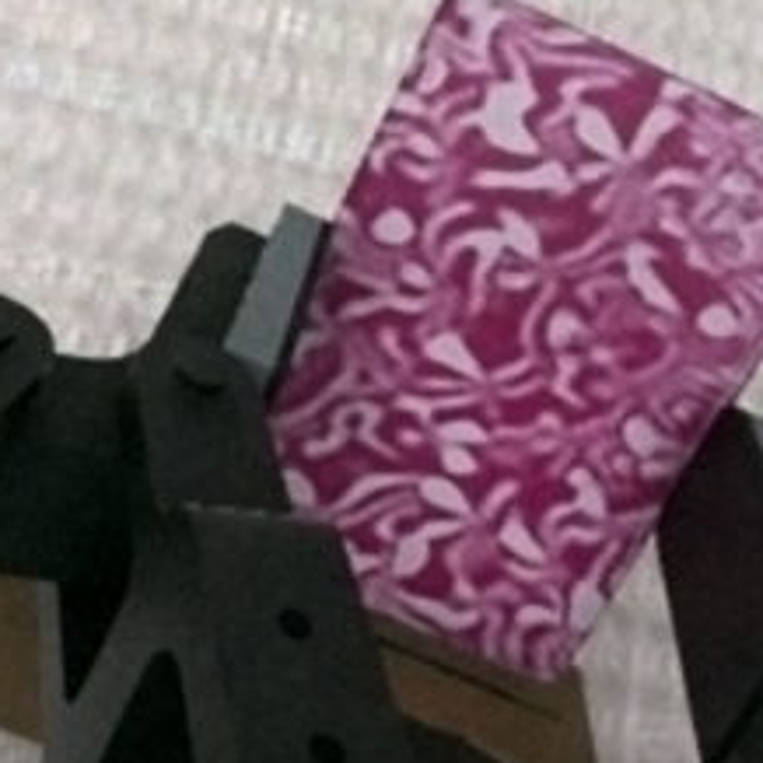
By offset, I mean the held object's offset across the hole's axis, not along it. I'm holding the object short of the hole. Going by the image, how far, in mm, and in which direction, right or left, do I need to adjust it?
4.4 mm, left

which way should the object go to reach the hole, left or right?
left

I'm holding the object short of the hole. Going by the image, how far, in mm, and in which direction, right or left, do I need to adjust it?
4.4 mm, left

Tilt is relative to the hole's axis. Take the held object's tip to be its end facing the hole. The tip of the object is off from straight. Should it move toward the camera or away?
toward

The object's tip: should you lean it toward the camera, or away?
toward

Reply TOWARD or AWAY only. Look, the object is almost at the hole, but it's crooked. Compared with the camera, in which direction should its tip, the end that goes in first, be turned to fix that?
TOWARD

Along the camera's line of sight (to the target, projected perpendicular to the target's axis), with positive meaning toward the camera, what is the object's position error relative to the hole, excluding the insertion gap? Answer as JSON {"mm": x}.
{"mm": -2.5}

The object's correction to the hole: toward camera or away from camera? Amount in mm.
Toward camera, 2.5 mm.

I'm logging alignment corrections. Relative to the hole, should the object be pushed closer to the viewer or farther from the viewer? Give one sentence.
It should be pushed closer to the viewer.
